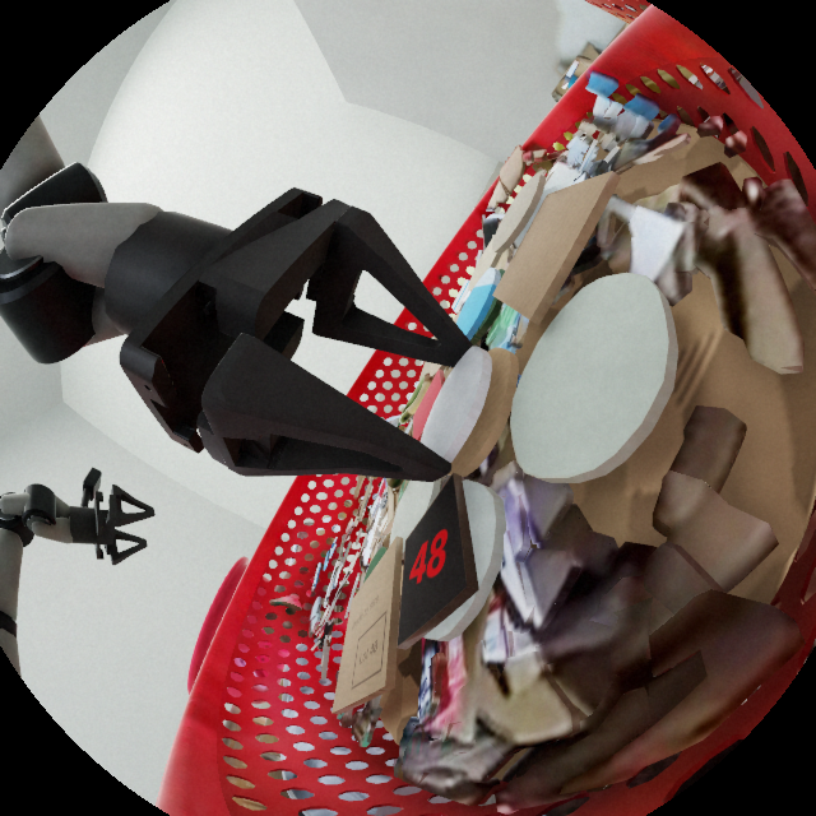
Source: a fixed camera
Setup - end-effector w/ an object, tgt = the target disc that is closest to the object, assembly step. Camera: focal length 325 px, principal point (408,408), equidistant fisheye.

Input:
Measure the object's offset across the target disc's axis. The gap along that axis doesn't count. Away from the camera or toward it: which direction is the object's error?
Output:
Toward the camera.
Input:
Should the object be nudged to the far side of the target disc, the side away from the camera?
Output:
Yes
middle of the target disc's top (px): (470,410)
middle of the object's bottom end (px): (456,409)
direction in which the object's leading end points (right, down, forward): [0.90, 0.41, 0.15]
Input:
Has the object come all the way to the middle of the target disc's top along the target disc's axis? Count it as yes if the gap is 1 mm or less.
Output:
no
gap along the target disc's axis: 6 mm
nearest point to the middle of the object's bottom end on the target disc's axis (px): (457,403)
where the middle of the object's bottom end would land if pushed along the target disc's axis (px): (470,415)
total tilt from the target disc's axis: 0 degrees
